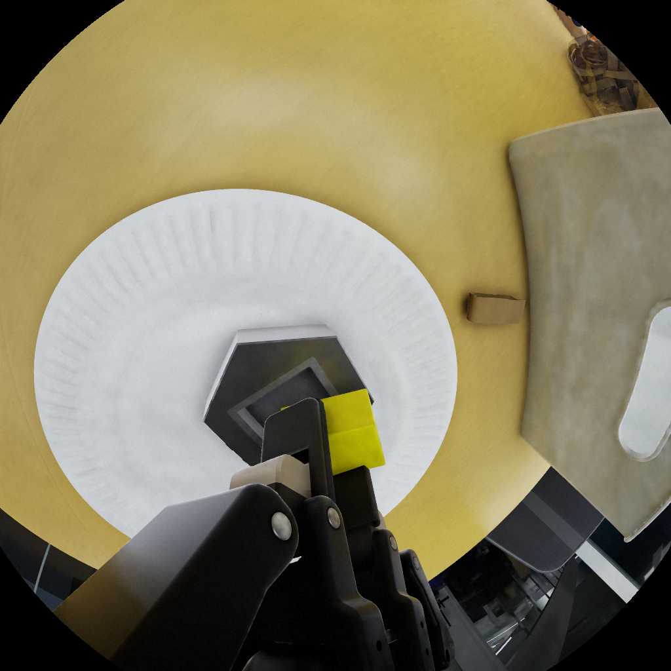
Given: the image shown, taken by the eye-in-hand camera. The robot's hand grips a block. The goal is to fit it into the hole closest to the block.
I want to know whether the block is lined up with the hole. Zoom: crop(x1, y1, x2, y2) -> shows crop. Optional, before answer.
crop(150, 230, 440, 520)
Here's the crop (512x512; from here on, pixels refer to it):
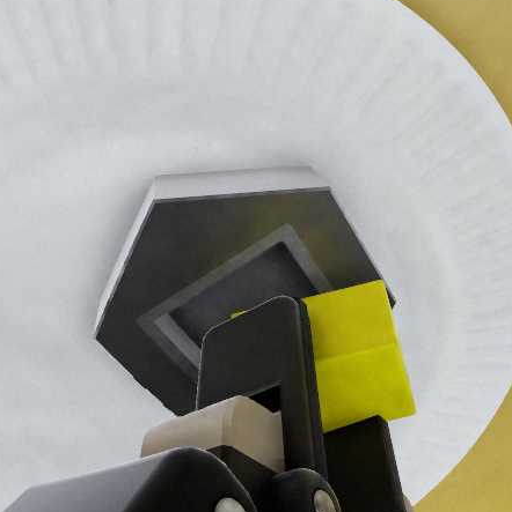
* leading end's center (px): (322, 336)
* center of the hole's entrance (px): (250, 324)
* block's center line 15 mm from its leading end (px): (326, 392)
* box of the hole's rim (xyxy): [152, 239, 341, 395]
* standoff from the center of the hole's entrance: 11 mm
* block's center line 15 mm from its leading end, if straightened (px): (344, 379)
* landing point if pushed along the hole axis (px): (309, 310)
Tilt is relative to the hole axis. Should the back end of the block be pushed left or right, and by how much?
Right, 16°
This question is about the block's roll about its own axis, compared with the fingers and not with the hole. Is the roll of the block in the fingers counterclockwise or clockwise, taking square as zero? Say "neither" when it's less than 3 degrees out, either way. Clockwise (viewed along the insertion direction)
clockwise
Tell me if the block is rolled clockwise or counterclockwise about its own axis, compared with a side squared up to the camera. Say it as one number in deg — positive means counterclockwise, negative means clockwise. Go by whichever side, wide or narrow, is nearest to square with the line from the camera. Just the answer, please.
13
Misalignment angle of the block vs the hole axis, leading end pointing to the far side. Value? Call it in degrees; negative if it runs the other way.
-9
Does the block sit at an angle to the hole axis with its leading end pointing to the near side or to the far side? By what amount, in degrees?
near side, 9 degrees
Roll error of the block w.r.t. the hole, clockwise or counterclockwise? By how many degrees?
clockwise, 11 degrees
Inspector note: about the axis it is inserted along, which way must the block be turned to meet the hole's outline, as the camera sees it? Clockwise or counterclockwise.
counterclockwise
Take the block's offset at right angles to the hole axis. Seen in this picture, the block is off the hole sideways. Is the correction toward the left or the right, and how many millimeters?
Toward the left, 14 mm
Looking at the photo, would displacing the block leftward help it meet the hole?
Yes
